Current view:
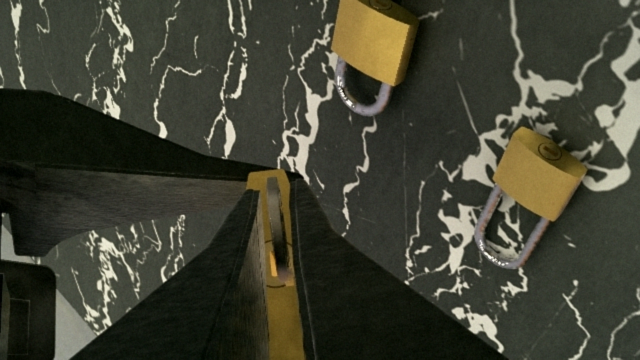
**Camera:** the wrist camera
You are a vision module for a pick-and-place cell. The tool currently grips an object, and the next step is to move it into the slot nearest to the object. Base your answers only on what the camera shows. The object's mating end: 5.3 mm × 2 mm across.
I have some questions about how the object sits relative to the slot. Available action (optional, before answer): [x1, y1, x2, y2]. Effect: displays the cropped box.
[240, 230, 360, 350]
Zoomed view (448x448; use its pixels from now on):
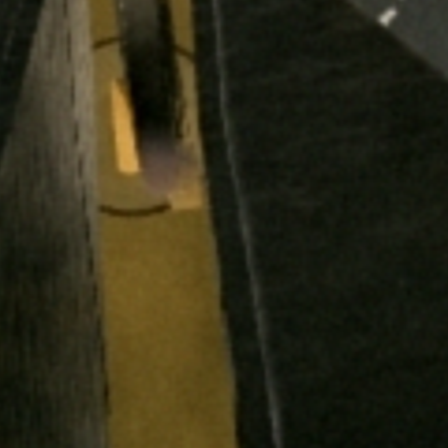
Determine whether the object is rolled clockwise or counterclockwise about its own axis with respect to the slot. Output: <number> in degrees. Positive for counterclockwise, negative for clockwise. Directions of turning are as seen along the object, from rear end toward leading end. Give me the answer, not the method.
2
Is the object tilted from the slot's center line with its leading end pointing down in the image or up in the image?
down
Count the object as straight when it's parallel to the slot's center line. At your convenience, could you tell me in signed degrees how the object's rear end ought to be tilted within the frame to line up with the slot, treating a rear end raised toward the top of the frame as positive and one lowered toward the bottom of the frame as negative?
-5°
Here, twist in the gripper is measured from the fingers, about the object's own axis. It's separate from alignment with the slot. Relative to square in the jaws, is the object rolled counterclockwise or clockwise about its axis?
counterclockwise
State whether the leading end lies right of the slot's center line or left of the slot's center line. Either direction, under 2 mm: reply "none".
right
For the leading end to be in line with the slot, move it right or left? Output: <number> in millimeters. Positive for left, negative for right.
4
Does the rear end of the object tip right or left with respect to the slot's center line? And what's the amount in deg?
0 degrees
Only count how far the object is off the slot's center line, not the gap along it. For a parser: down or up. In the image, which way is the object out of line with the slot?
down
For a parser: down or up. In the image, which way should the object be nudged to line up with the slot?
up
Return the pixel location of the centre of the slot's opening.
(132, 124)
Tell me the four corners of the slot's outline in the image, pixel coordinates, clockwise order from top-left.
(109, 79), (145, 74), (156, 169), (119, 174)
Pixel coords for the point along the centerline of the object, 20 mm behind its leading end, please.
(161, 83)
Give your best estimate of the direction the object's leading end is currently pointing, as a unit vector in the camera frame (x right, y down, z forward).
[0.02, 0.39, 0.92]
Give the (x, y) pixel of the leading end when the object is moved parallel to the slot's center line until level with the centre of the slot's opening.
(195, 214)
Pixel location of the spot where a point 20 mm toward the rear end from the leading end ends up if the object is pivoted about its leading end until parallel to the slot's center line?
(162, 118)
